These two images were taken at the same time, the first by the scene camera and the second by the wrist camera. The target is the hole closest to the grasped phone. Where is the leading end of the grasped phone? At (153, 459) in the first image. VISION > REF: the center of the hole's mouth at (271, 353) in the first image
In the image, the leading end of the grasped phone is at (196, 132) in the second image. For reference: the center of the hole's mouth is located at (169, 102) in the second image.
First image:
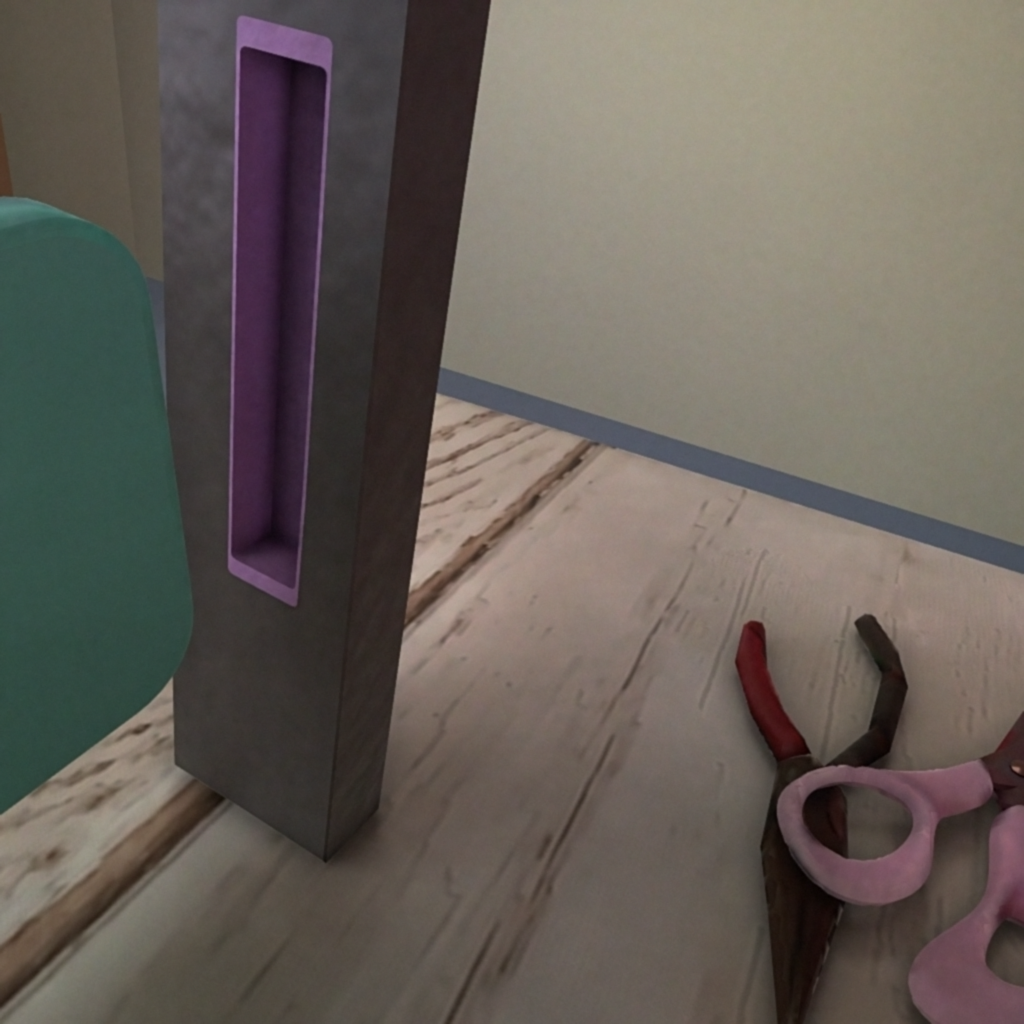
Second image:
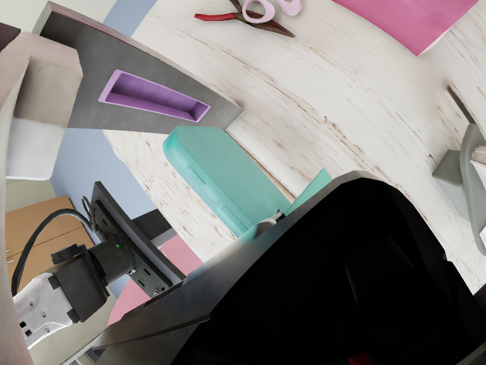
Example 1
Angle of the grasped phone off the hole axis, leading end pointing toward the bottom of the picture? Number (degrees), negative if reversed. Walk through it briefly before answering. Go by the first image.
Leading end at (153, 459)
20 mm back along its center line: (25, 526)
If it were straight, that would be at (26, 512)
The difference has a component of 12.2 px toward the bottom of the picture
At about 8.09 px/mm, that's 12.2 / 8.09 = 1.5 mm
Its rear end leans asin(1.5 / 20) = 4° that way, so its leading end points toward the top of the picture
Answer: -4
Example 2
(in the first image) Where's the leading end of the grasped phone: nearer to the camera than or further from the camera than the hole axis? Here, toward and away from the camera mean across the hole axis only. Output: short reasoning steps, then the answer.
The first image: leading end at (153, 459), hole at (271, 353)
The second image: leading end at (196, 132), hole at (169, 102)
Let g be the gap along the axis, d the offset away from the first image's camera, and s the offset downward in the first image
s ≈ 8.0 mm
In the first image it looks 21.0 mm out along the axis: 0.72 g + 0.69 d - 0.03 s = 21.0
In the second image it looks 0.1 mm across the axis (right is positive): -0.61 d + 0.8 s = 0.1
Solving: g = 19.6 mm, d = 10.3 mm
Answer: further
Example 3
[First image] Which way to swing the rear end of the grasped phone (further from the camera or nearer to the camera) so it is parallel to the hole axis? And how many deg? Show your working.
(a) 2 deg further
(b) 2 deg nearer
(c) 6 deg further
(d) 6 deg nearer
Leading end at (153, 459)
20 mm back along its center line: (25, 526)
If it were straight, that would be at (26, 512)
The difference has a component of 8.4 px further from the camera
At about 4.15 px/mm, that's 8.4 / 4.15 = 2.0 mm
Its rear end leans asin(2.0 / 20) = 6° that way, so its leading end points nearer to the camera
Answer: d
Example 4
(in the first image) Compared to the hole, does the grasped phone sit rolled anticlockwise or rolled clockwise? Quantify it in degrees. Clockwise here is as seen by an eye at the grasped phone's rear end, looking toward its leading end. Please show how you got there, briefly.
Across its leading end, its midline runs from (119, 242) to (178, 622)
Matched to the hole, that would run from (120, 243) to (177, 622)
So it's rolled about 0°
Answer: 0 deg
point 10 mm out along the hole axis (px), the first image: (223, 370)
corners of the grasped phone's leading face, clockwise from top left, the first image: (91, 230), (148, 254), (200, 636), (156, 608)
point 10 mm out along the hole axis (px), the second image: (179, 113)
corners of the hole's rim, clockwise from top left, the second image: (122, 71), (209, 106), (196, 121), (104, 101)
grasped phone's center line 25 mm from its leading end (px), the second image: (225, 163)
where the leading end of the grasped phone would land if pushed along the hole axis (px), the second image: (177, 111)
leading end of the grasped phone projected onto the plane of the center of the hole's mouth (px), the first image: (250, 418)
